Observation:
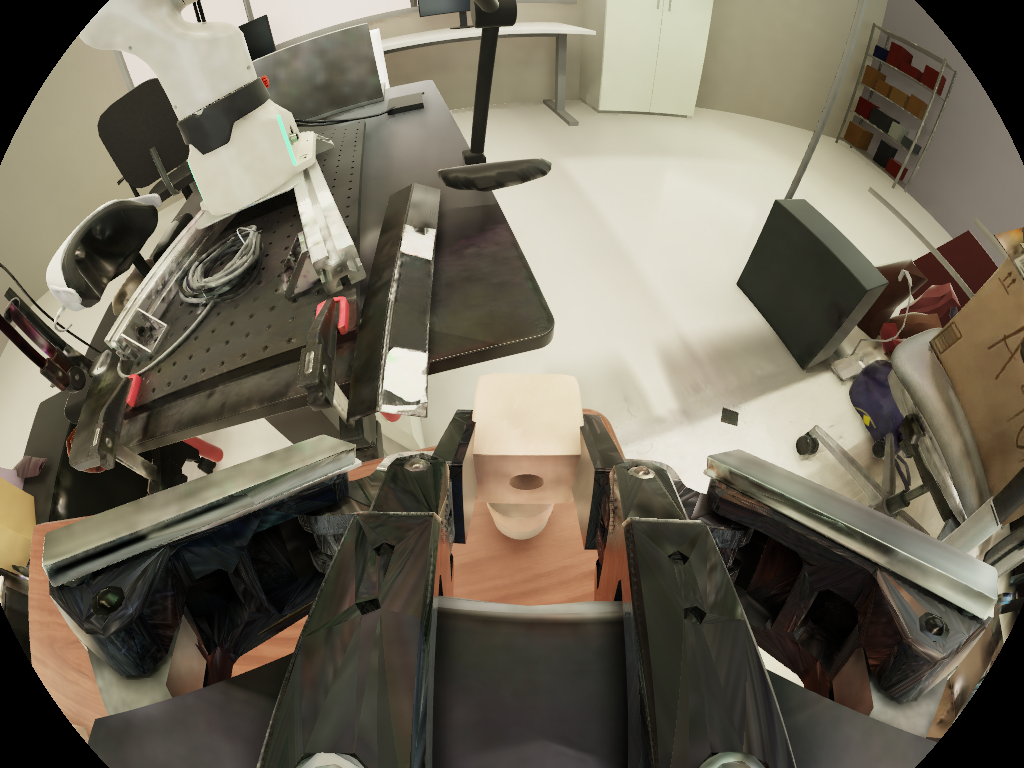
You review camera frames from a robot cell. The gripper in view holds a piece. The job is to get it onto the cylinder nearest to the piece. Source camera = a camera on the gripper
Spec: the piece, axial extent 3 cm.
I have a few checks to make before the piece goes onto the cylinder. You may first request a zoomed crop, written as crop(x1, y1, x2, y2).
crop(440, 380, 620, 560)
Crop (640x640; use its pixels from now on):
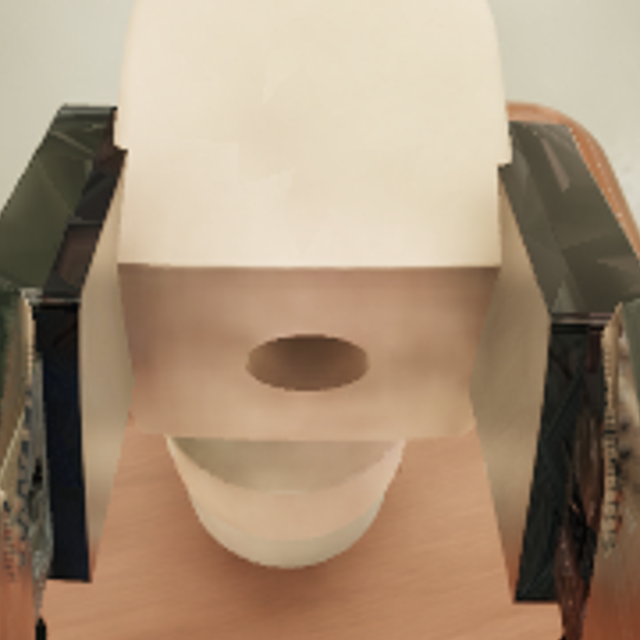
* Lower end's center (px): (304, 305)
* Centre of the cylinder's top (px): (284, 356)
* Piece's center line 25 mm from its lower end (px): (311, 147)
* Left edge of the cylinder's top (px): (142, 357)
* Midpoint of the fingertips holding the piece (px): (310, 223)
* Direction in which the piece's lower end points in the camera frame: [0.01, 0.67, 0.75]
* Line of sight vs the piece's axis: 30 degrees
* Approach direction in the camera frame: [0.03, 0.54, 0.84]
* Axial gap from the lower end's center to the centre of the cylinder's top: 14.4 mm
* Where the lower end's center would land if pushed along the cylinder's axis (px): (304, 354)
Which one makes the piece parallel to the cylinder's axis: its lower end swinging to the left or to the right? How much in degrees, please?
Right, 1 degree
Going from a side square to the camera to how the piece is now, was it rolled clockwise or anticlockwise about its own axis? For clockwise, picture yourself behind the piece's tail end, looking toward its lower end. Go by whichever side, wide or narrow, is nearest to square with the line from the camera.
Anticlockwise
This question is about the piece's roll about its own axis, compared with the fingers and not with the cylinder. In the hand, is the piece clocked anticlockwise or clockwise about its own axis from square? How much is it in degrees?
Anticlockwise, 1 degree
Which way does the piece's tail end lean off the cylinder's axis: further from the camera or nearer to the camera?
Further
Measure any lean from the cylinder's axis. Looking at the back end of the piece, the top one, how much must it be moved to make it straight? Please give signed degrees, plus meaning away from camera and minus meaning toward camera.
-9°
